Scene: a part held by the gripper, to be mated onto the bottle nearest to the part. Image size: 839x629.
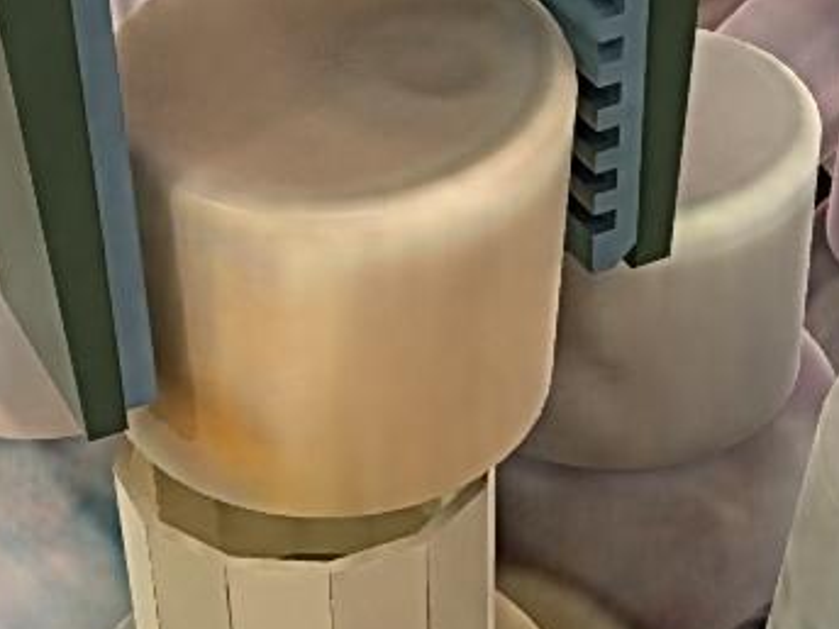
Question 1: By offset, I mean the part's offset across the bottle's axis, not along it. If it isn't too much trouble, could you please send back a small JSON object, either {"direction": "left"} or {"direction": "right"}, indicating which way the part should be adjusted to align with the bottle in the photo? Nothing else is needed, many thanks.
{"direction": "left"}
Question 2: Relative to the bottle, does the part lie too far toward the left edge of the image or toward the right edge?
It lies too far toward the right edge.
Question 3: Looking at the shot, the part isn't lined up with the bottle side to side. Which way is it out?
Right
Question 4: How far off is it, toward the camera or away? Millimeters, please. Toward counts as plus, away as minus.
-6 mm
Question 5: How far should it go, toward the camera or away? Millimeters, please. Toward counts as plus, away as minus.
+6 mm
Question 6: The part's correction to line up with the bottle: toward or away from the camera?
Toward
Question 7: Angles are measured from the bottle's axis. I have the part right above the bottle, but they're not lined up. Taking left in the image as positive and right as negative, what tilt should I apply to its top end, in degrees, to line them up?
2°
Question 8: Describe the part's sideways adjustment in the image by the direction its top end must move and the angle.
Left, 2°
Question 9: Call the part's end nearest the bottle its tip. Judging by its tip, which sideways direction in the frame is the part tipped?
Left
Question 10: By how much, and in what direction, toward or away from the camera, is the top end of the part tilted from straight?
4° toward the camera
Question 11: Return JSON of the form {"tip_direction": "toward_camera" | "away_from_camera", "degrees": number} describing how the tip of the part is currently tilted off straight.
{"tip_direction": "away_from_camera", "degrees": 4}
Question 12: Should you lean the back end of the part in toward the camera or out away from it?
away
